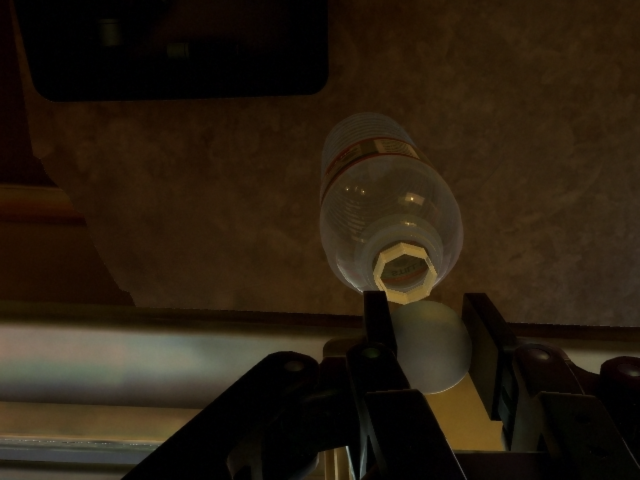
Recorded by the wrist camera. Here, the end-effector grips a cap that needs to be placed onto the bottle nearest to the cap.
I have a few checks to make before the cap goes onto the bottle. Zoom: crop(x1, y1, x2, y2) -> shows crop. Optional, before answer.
crop(320, 190, 540, 410)
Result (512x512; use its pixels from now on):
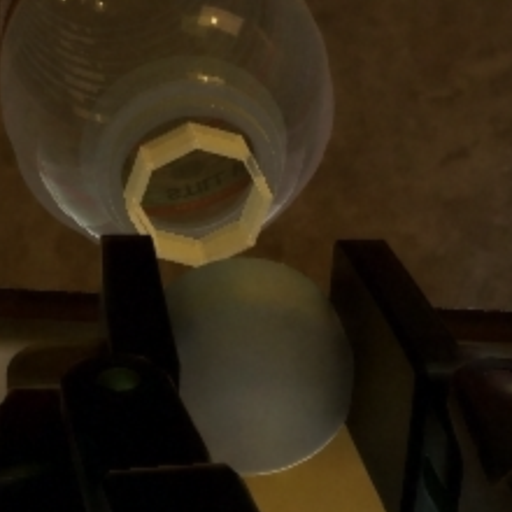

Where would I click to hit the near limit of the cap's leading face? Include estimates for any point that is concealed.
x=210, y=260

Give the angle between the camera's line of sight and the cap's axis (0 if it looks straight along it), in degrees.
30°

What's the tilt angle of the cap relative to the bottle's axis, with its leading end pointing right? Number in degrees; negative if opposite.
0

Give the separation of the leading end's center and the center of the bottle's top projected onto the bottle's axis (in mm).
31 mm

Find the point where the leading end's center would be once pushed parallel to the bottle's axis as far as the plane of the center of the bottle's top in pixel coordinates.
x=204, y=240

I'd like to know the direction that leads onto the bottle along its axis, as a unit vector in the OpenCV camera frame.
[0.00, -0.39, 0.92]

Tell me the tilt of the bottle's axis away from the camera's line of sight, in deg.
28°

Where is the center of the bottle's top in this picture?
x=200, y=205

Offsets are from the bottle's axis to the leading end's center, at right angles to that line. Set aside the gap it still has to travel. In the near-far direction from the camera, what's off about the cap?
It's too far from the camera.

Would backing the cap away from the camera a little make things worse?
Yes

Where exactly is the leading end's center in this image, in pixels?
x=238, y=349

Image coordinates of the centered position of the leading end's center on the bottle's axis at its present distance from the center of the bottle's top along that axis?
x=234, y=309

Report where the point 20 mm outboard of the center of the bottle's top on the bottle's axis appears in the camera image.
x=221, y=269
